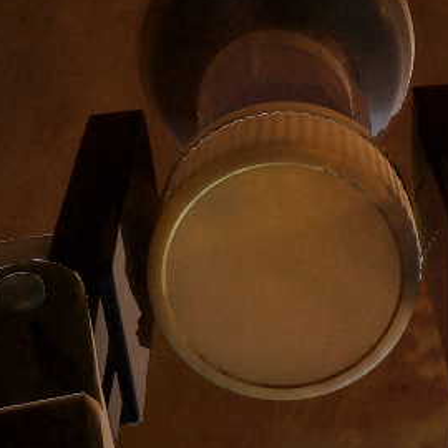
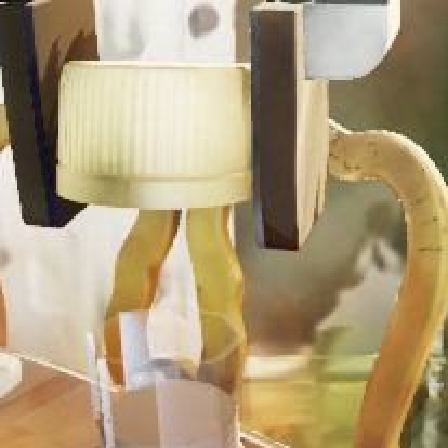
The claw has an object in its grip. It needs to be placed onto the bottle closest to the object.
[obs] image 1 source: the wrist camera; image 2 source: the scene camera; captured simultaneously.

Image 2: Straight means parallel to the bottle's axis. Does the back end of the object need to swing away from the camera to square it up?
No

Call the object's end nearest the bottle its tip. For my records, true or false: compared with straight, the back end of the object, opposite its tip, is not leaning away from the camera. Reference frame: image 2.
False

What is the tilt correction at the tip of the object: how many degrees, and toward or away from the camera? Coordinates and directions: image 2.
4° away from the camera
